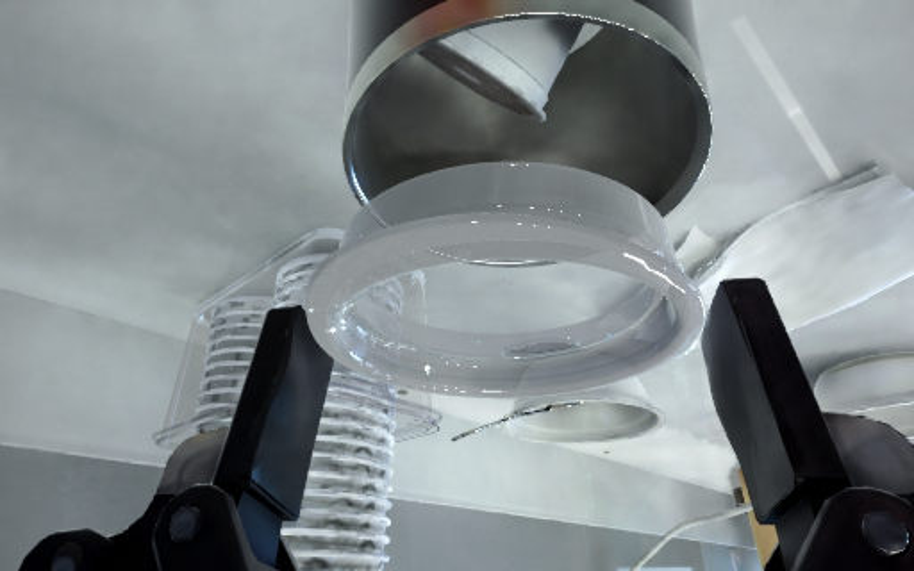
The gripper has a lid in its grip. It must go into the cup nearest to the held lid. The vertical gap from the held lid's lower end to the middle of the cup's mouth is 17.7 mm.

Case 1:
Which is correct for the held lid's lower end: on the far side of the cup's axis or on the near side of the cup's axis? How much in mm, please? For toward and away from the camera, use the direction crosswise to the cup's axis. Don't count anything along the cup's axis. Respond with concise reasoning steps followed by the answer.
Leading end at (502, 270), cup at (521, 176)
Gap along the axis ≈ 17.7 mm
Pushed straight in, it lands at (501, 206)
Its miss has a component of 29.5 px to the far side
Scale that way ≈ 2.77 px/mm
Offset = 29.5 / 2.77 = 10.6 mm
Final answer: 10.6 mm to the far side

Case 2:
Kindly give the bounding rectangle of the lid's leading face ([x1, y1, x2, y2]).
[338, 160, 670, 334]

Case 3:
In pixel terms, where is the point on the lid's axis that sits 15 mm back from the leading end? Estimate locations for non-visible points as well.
(504, 331)

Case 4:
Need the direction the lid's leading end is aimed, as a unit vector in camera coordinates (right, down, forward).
[0.02, -0.88, 0.48]

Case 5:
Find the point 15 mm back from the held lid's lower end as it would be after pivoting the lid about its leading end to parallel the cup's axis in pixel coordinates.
(504, 331)

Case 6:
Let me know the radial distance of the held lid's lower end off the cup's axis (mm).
11.7

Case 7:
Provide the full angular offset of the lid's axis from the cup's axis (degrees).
0
